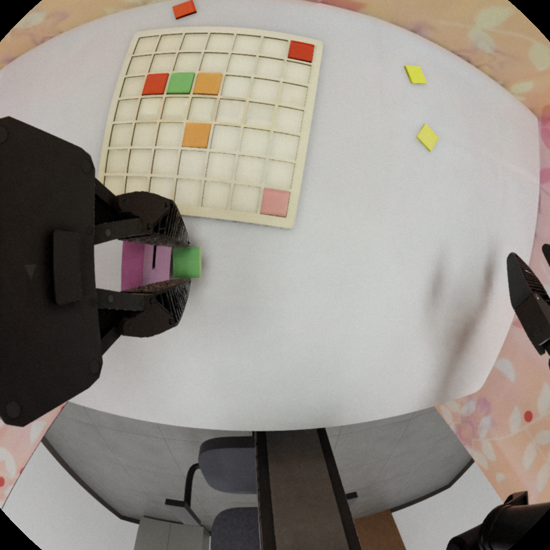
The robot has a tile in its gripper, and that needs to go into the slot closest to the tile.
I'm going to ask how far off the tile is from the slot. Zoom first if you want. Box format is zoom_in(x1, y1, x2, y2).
zoom_in(120, 220, 220, 320)
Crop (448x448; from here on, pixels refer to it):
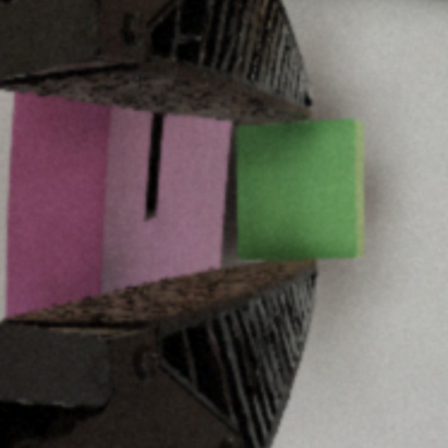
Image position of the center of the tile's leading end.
(241, 193)
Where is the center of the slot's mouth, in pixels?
(156, 140)
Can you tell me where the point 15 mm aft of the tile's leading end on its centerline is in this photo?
(310, 190)
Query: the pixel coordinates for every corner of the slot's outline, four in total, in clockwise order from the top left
(157, 68), (168, 67), (156, 210), (145, 215)
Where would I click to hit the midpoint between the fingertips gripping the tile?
(292, 190)
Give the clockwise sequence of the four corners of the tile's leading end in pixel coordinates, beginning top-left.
(236, 125), (245, 127), (247, 259), (238, 260)
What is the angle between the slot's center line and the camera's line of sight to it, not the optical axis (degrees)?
69
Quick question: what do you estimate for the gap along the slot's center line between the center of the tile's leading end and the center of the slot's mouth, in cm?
1.7
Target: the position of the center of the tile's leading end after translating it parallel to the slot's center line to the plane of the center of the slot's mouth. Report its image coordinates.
(159, 182)
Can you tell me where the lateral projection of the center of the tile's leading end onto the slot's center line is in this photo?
(240, 151)
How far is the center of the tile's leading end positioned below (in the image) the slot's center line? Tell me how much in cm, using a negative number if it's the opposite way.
0.8
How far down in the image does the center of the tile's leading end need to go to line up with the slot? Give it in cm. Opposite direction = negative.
-0.8
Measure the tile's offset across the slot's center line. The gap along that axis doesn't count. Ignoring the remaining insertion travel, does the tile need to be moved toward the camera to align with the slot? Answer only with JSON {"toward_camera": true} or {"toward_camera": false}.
{"toward_camera": true}
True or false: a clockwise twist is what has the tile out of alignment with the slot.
True
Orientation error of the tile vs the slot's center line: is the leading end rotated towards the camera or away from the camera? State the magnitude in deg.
14° away
